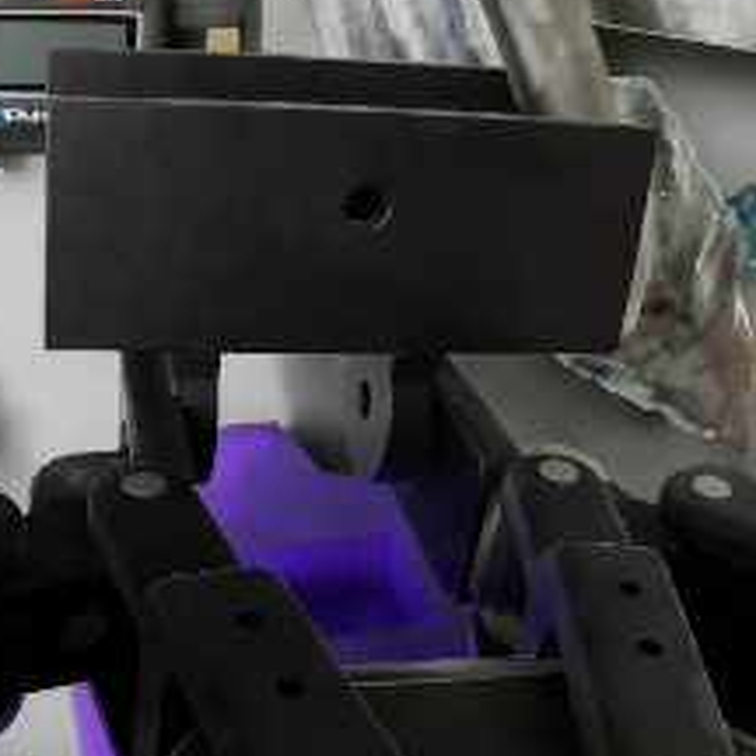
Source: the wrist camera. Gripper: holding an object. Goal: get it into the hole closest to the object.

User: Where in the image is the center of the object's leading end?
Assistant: (277, 472)

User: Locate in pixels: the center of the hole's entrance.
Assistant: (295, 590)

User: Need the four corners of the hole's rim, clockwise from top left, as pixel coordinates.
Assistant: (167, 561), (392, 528), (436, 619), (183, 658)

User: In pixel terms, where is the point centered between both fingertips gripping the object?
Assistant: (280, 396)

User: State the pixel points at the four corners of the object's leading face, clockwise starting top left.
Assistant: (152, 451), (384, 451), (404, 492), (159, 494)

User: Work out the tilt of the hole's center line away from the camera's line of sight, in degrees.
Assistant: 54°

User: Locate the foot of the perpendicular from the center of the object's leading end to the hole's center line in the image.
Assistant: (291, 472)

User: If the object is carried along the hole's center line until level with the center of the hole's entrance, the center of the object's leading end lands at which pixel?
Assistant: (283, 589)

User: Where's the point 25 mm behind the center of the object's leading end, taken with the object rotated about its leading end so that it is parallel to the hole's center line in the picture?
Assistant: (267, 314)

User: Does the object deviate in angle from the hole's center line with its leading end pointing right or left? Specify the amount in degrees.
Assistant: left, 9°

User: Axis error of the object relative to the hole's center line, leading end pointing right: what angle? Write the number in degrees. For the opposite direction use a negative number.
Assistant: -9

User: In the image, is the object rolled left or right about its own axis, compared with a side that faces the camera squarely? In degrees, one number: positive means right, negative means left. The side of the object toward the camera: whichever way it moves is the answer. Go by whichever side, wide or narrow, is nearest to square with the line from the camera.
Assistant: 14

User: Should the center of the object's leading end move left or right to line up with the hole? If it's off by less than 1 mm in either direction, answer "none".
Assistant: right

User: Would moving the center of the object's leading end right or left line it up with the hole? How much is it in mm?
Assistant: right, 2.0 mm

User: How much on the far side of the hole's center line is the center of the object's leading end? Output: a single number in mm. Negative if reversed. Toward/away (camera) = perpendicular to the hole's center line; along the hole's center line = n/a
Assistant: 0.4
